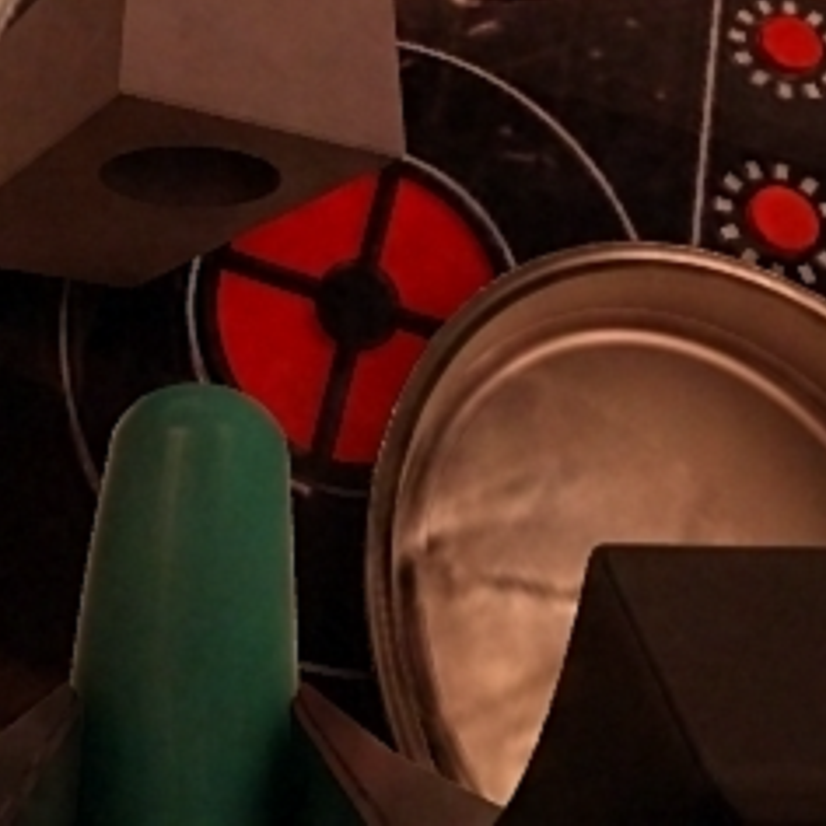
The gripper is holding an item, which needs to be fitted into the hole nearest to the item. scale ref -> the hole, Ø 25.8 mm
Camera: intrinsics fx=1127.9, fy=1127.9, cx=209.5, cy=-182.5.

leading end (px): [200, 388]
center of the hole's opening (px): [190, 178]
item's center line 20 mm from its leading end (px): [194, 570]
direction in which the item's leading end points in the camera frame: [0.03, -0.75, 0.66]
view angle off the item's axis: 75°
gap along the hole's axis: 26 mm
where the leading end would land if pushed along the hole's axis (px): [205, 191]
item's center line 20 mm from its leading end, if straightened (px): [196, 572]
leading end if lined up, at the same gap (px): [183, 380]

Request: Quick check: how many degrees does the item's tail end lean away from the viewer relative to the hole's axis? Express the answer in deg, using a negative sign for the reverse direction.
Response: -5

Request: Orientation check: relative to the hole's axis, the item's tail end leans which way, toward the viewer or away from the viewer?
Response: toward

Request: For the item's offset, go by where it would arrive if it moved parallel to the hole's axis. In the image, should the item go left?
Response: Yes

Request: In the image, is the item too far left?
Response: No

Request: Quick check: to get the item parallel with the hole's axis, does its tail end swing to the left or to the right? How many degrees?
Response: 1° right

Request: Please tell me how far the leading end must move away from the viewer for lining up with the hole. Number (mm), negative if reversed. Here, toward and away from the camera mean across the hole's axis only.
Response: -5

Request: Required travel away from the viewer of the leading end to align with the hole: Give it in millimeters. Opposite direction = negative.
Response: -5
